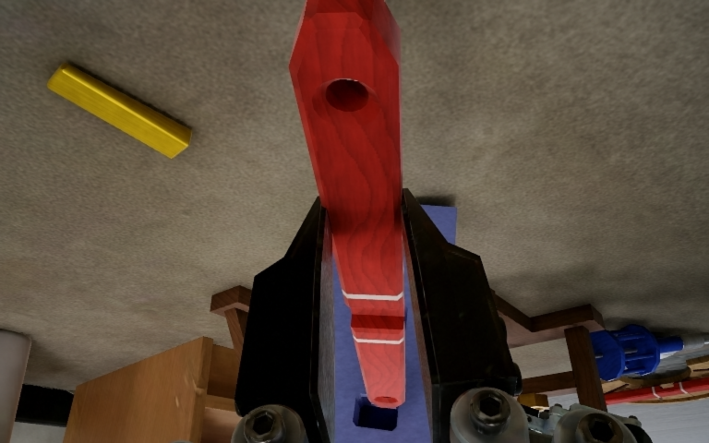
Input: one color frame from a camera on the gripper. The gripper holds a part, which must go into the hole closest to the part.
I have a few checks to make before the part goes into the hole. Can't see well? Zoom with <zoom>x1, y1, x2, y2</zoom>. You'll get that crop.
<zoom>330, 323, 450, 443</zoom>
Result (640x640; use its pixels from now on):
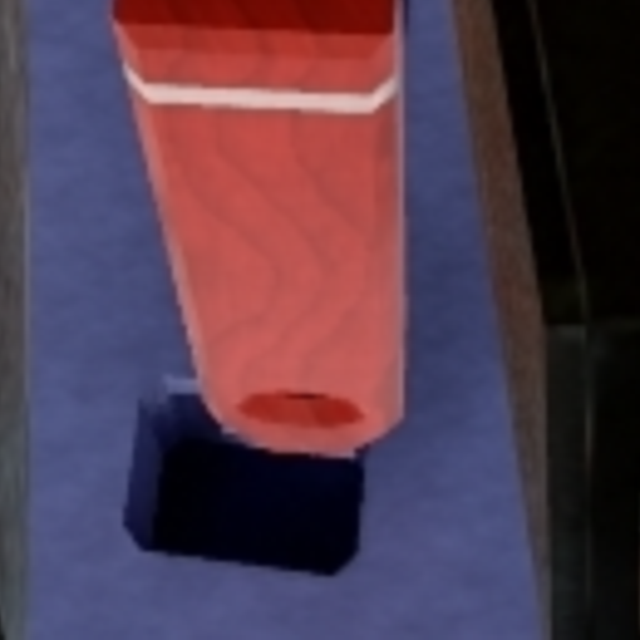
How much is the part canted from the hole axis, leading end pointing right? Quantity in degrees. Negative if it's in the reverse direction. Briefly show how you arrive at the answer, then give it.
Leading end at [309, 392]
50 mm back along its center line: [289, 226]
If it were straight, that would be at [291, 255]
The difference has a component of 1.2 px left
At about 12.5 px/mm, that's 1.2 / 12.5 = 0.1 mm
Its tail end leans asin(0.1 / 50) = 0° that way
Answer: 0
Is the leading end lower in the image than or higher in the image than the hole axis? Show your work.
Leading end at [309, 392], hole at [246, 474]
Gap along the axis ≈ 3.3 mm
Pushed straight in, it lands at [310, 399]
Its miss has a component of 73.6 px up in the image
Scale that way ≈ 10.87 px/mm
Offset = 73.6 / 10.87 = 6.8 mm
Answer: higher
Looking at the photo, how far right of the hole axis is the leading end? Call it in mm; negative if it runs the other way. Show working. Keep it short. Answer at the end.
Leading end at [309, 392], hole at [246, 474]
Gap along the axis ≈ 3.3 mm
Pushed straight in, it lands at [310, 399]
Its miss has a component of 65.4 px right
Scale that way ≈ 10.49 px/mm
Offset = 65.4 / 10.49 = 6.2 mm
Answer: 6.2
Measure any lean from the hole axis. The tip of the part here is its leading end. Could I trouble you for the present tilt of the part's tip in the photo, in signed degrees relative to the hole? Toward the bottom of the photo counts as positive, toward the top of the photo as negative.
+3°
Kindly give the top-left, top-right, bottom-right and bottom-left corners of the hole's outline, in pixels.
[143, 373], [371, 401], [354, 579], [119, 547]
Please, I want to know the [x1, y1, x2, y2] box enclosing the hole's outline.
[119, 373, 371, 579]
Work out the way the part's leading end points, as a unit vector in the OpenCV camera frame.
[0.08, 0.54, 0.84]
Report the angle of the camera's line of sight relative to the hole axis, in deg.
11 deg
